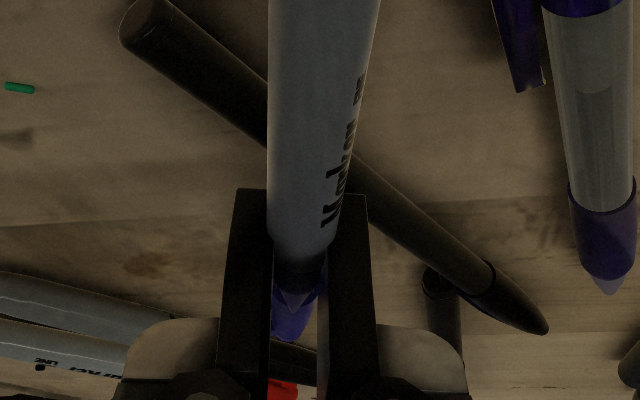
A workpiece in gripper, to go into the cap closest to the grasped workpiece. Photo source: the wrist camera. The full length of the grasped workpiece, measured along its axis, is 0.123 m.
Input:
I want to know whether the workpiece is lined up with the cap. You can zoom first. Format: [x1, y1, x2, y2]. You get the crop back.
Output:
[160, 180, 380, 400]
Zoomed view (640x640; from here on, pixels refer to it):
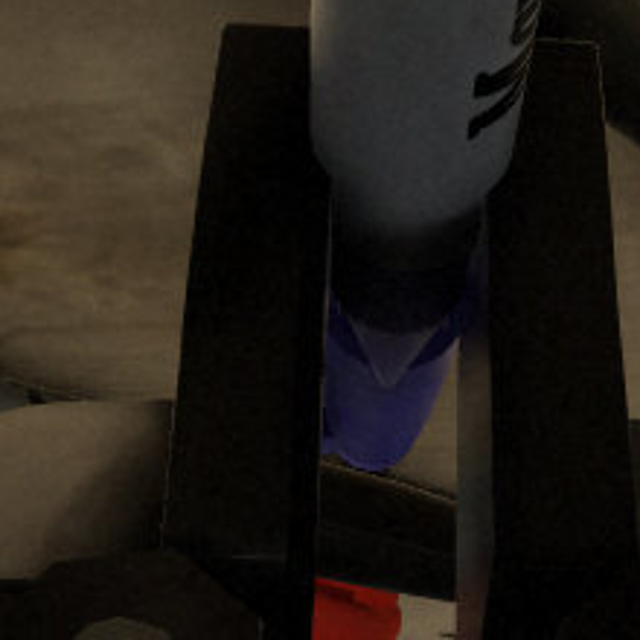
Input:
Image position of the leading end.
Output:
(387, 382)
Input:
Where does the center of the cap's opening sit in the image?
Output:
(394, 297)
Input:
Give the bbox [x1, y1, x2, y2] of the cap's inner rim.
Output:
[336, 241, 453, 355]
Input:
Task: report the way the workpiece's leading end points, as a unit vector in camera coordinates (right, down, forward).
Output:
[-0.07, 0.50, 0.86]
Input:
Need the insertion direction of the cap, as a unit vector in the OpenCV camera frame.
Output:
[-0.08, 0.39, 0.92]
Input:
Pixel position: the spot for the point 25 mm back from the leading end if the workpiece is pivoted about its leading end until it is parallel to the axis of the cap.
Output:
(405, 283)
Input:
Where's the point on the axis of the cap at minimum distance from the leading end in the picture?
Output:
(402, 253)
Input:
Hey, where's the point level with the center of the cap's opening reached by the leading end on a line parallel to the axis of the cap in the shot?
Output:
(380, 417)
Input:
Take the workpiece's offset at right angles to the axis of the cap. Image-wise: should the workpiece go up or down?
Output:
Up
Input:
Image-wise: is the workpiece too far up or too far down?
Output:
Too far down
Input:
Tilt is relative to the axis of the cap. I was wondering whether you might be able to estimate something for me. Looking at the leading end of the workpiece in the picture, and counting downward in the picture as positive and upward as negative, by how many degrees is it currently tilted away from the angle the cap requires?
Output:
+7°
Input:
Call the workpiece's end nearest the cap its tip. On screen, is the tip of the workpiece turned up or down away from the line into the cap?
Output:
down
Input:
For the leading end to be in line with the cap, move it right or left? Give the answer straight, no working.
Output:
right
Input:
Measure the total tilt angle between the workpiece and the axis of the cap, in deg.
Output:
7
